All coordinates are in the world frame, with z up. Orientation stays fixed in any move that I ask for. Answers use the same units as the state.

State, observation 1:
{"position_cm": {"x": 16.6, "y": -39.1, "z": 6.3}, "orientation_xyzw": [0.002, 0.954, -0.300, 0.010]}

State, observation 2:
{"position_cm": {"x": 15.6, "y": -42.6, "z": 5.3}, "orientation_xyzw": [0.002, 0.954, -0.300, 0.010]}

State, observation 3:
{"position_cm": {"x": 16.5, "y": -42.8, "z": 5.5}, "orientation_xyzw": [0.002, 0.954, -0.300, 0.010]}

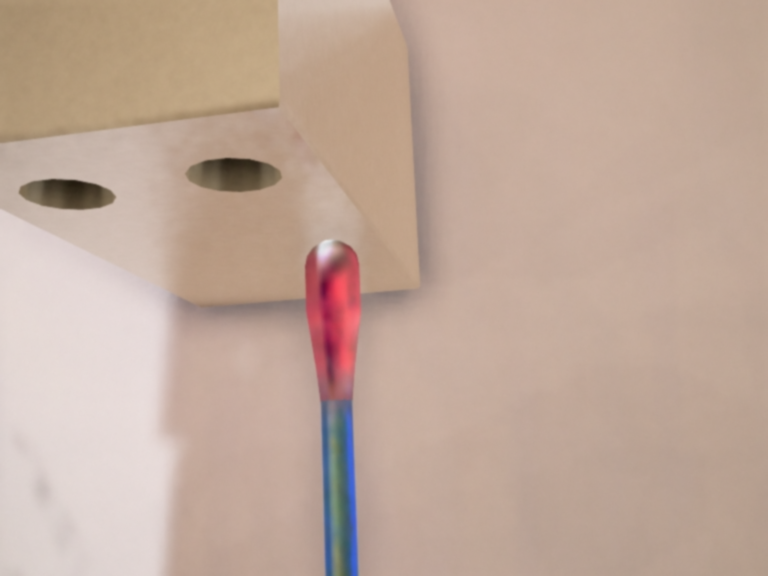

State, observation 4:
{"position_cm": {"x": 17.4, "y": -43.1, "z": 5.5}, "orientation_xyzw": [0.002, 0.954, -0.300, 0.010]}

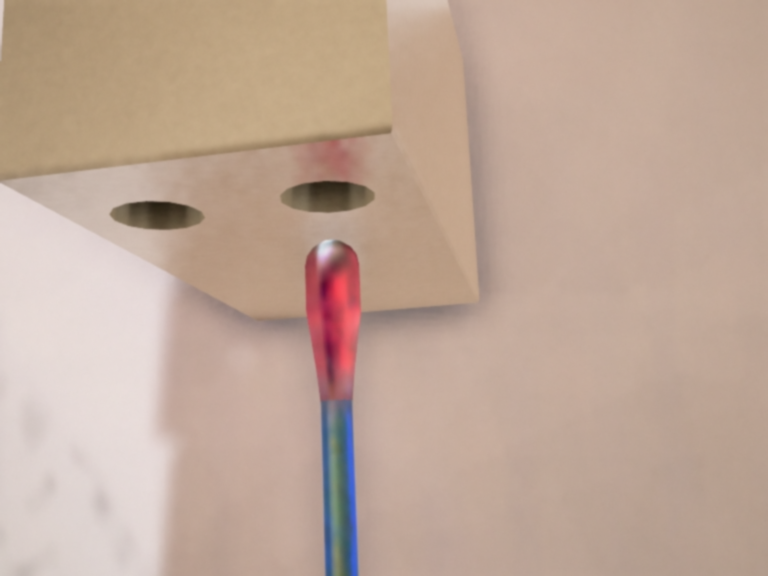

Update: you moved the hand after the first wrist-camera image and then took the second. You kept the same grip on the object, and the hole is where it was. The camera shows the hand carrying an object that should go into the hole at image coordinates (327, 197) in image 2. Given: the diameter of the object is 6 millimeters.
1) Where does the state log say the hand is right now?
{"x": 17.4, "y": -43.1, "z": 5.5}
